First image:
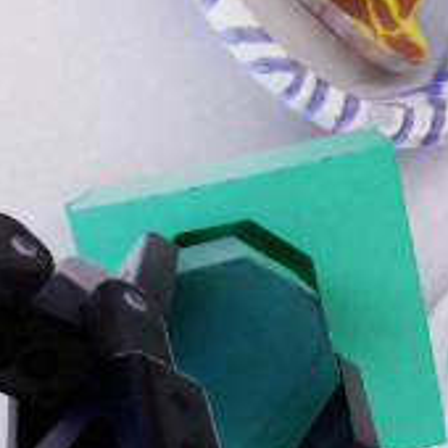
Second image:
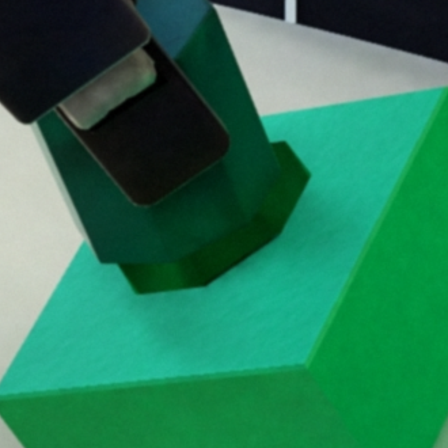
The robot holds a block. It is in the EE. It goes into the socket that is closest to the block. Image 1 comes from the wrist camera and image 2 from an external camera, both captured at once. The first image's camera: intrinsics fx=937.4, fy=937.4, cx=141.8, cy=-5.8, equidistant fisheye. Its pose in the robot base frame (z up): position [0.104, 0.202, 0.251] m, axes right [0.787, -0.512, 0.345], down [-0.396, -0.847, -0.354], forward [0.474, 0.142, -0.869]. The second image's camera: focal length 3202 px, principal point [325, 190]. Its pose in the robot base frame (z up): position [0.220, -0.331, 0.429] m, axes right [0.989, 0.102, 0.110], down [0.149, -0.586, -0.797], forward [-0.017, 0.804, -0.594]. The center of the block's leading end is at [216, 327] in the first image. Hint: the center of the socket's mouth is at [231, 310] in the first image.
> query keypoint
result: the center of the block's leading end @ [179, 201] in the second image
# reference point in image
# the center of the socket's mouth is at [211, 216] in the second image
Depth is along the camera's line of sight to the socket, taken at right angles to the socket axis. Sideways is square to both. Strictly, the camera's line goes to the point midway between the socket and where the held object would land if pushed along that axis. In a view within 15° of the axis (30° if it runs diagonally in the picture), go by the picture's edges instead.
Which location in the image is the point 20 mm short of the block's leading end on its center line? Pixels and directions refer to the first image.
[222, 346]
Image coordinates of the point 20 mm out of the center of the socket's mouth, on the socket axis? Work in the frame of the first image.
[226, 338]
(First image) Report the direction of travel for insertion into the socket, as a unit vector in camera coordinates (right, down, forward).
[0.14, 0.04, 0.99]
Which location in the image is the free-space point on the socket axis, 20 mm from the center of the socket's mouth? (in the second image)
[160, 141]
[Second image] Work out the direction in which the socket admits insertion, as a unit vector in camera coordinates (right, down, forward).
[0.47, 0.72, 0.51]
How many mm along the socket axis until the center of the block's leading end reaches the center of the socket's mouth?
6.1 mm
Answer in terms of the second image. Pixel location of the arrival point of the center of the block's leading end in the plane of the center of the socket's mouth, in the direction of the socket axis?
[194, 224]
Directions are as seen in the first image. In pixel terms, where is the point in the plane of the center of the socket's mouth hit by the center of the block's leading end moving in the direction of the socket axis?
[218, 319]
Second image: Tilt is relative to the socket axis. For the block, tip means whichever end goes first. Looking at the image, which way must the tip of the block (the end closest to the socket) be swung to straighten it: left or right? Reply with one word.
right
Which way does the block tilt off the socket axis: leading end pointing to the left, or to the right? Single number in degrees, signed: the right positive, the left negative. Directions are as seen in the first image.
-6
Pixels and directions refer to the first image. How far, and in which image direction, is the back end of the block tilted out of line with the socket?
6° to the right
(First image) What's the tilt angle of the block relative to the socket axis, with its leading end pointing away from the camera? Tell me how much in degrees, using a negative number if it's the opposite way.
8
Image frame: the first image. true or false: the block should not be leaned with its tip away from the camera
true
